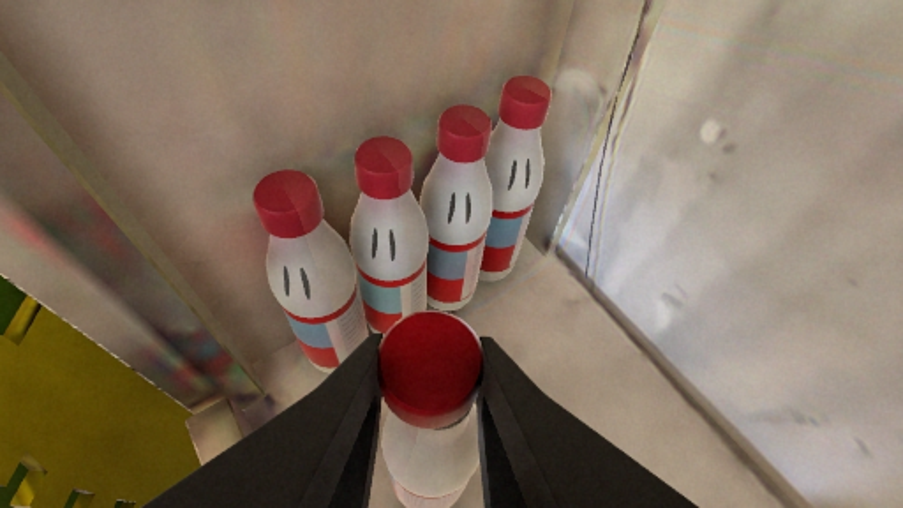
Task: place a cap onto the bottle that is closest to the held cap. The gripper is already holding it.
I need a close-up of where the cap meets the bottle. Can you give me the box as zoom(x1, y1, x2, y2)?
zoom(340, 280, 560, 500)
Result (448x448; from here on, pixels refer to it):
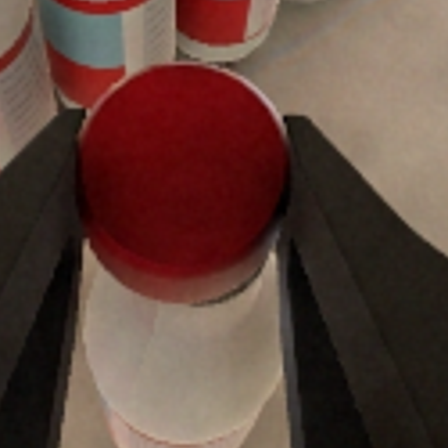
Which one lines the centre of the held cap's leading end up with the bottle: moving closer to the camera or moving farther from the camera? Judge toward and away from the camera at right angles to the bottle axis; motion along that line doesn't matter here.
Farther
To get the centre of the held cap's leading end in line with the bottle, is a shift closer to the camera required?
No
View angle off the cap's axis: 15 degrees
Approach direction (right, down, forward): [-0.06, 0.57, 0.82]
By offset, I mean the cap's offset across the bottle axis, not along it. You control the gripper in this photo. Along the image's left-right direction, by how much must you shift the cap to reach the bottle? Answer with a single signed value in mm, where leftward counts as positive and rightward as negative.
-3 mm
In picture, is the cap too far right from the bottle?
No
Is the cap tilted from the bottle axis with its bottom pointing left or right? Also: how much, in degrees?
0 degrees
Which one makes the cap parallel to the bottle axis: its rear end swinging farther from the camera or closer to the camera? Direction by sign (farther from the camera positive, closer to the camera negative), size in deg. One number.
5
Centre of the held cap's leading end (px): (182, 195)
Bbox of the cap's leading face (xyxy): [79, 97, 284, 304]
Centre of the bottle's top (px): (200, 230)
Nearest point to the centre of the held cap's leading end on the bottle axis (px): (208, 166)
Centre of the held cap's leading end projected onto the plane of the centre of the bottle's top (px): (178, 255)
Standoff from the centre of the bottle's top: 25 mm
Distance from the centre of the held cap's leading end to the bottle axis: 5 mm
